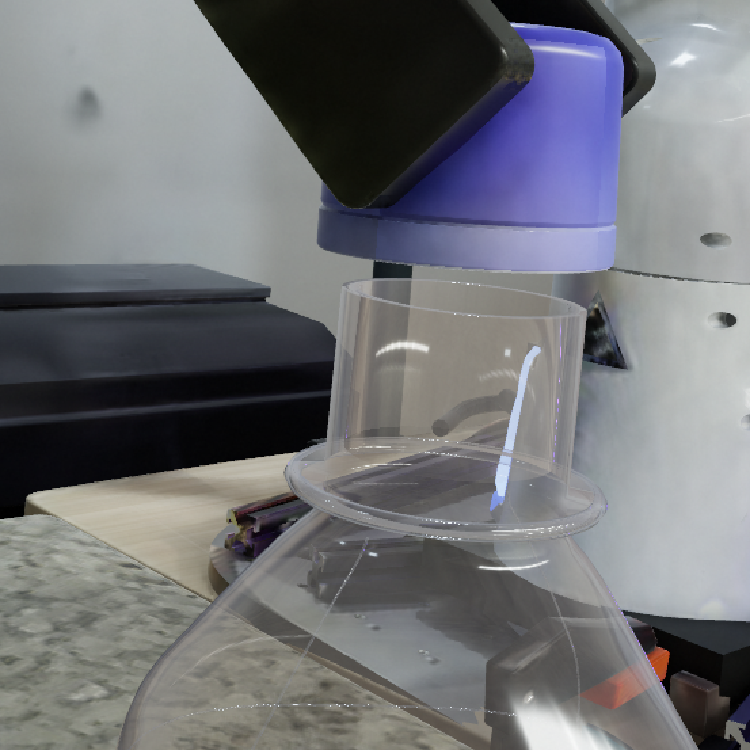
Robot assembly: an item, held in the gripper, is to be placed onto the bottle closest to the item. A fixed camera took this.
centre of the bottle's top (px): (464, 297)
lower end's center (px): (464, 254)
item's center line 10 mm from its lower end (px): (471, 158)
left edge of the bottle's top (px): (341, 284)
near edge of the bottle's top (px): (462, 315)
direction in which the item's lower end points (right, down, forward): [-0.07, 1.00, -0.01]
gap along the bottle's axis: 4.3 mm
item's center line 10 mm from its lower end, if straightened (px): (474, 158)
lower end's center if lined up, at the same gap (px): (468, 256)
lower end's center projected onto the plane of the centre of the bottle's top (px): (460, 296)

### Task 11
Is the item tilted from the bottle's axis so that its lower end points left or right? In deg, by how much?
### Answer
1.8° right

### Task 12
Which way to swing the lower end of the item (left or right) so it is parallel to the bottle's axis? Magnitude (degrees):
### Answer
1.8° left

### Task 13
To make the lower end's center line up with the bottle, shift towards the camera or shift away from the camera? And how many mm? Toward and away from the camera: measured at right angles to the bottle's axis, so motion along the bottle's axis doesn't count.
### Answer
0.8 mm towards

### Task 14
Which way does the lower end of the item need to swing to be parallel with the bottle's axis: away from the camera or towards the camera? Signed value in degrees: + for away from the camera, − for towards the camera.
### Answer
0.5
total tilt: 1.9°
